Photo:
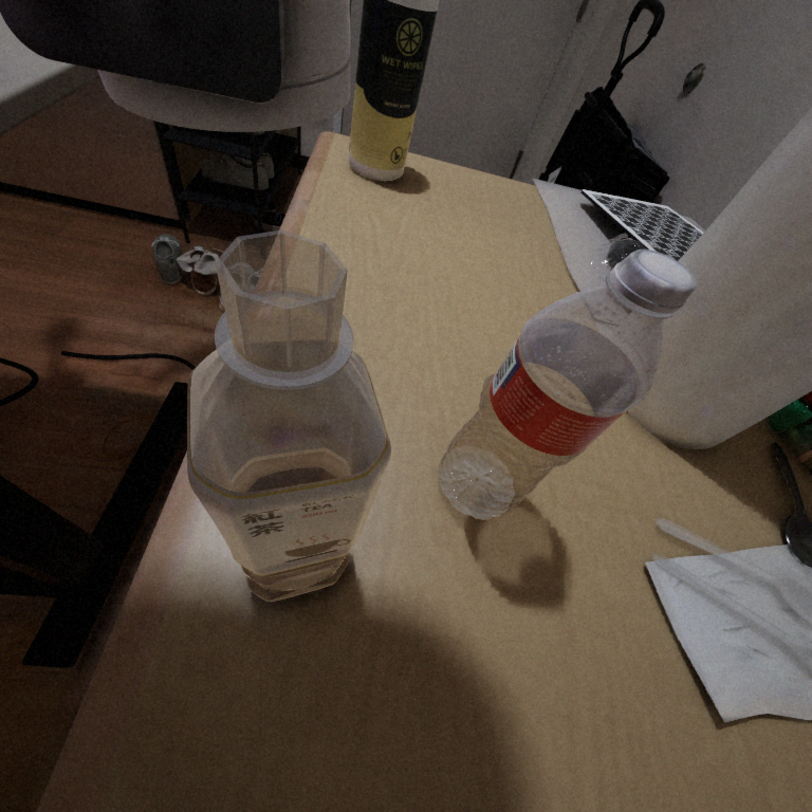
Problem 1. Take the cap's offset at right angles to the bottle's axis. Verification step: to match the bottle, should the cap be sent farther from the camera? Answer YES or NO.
YES
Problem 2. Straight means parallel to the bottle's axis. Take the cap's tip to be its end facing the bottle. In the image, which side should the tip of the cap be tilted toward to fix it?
Left
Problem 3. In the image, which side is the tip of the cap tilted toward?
Right
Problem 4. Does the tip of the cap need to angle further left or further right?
Further left
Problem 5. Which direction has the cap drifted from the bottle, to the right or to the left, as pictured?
It has drifted to the left.
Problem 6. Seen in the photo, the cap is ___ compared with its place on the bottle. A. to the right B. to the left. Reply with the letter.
B
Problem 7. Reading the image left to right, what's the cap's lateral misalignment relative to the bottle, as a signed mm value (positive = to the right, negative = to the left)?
-5.4 mm
